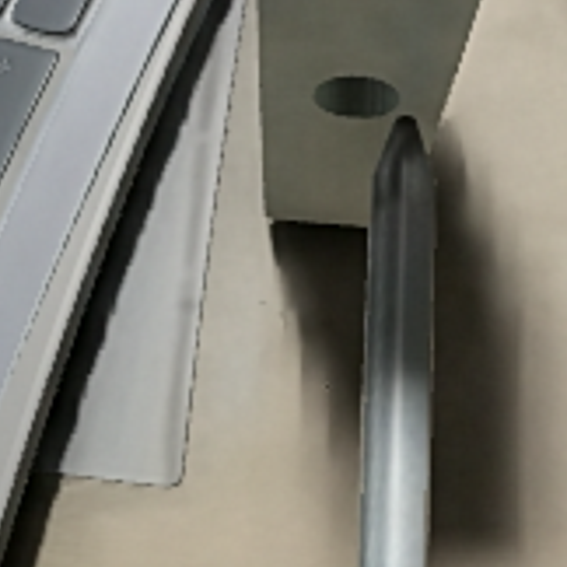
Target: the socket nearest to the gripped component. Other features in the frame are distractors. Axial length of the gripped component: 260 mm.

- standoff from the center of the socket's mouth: 0.8 mm
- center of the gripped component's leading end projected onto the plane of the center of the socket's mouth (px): (405, 109)

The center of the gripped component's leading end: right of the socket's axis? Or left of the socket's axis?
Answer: right
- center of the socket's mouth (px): (356, 98)
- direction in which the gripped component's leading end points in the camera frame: [0.03, -0.92, 0.39]
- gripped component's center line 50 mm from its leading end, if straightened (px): (387, 525)
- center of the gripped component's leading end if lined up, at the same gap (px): (356, 103)

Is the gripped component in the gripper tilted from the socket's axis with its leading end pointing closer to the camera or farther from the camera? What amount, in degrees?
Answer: 0°
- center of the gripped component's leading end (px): (405, 114)
